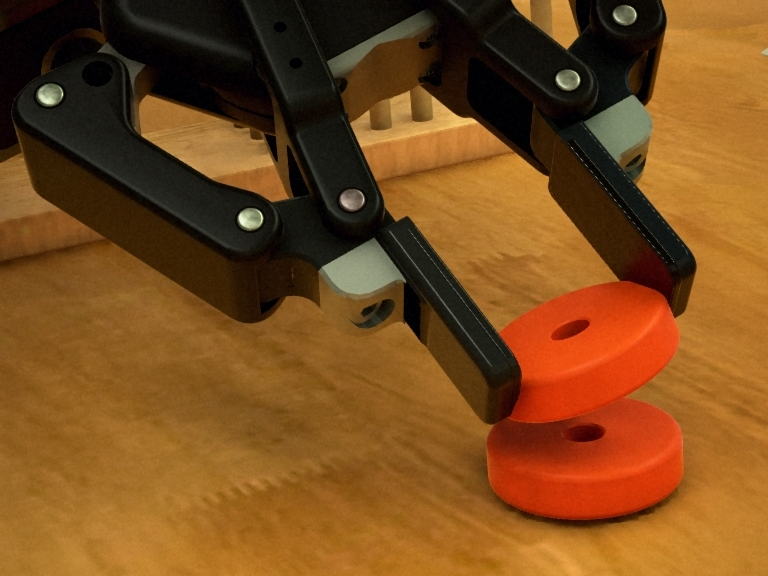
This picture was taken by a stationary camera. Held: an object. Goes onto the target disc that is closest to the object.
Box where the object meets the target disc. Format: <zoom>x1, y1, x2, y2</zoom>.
<zoom>428, 236, 768, 576</zoom>
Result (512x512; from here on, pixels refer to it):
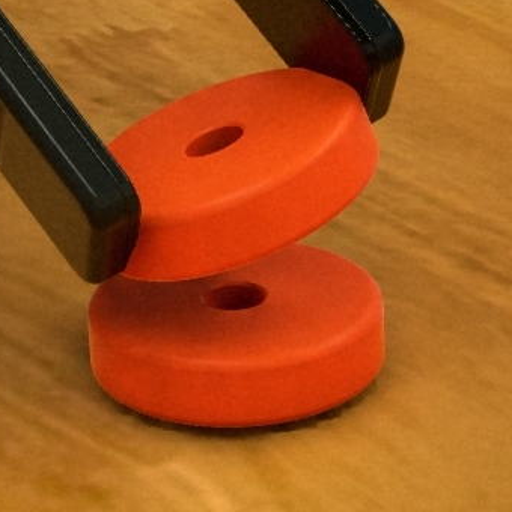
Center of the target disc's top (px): (234, 295)
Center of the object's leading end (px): (240, 204)
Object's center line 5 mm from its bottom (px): (226, 170)
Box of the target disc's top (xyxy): [87, 235, 380, 361]
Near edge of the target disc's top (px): (237, 361)
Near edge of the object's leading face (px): (244, 269)
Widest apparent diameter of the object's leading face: 300 px
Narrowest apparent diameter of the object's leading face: 119 px
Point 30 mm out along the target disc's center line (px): (223, 76)
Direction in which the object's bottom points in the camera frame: [0.39, 0.86, 0.32]
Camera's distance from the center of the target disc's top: 40.1 cm
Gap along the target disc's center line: 13.2 mm
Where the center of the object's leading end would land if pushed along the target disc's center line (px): (244, 299)

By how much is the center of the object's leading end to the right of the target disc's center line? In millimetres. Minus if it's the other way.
1.3

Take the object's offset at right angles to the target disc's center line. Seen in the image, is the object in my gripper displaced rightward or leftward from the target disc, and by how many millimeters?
Rightward, 1.3 mm

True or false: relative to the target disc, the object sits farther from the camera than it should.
False

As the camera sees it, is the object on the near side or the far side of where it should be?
the near side

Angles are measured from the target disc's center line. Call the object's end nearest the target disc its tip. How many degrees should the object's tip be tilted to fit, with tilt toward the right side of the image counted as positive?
-18°

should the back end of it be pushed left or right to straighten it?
right
